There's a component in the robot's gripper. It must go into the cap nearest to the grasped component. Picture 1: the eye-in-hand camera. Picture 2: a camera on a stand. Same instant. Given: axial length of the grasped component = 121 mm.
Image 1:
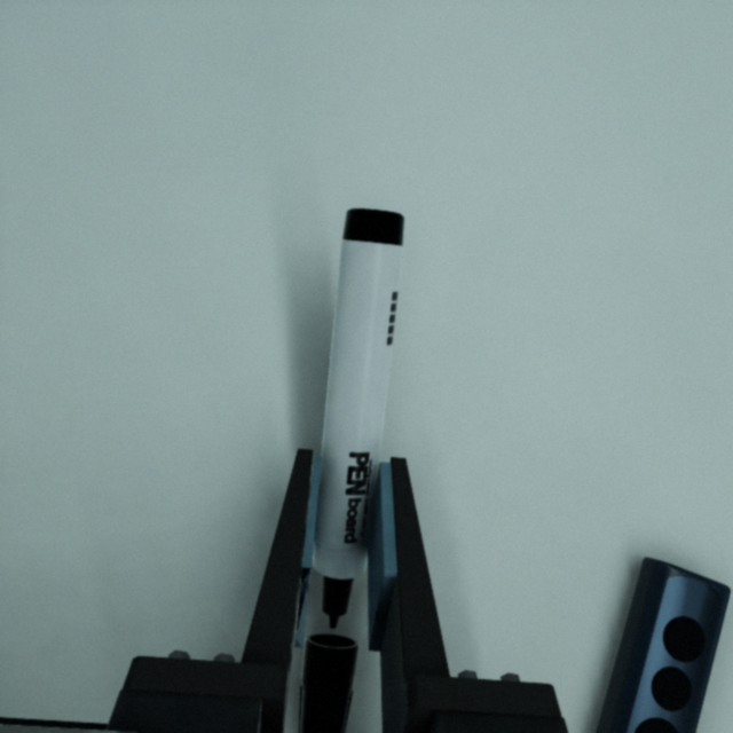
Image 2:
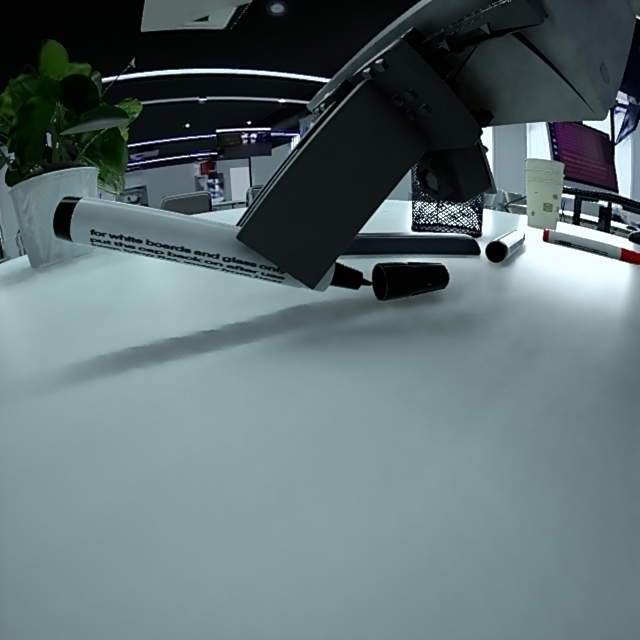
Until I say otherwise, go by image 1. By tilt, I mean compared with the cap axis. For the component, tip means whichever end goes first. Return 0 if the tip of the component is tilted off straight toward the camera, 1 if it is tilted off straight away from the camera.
1
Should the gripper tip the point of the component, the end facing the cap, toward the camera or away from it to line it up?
Toward the camera
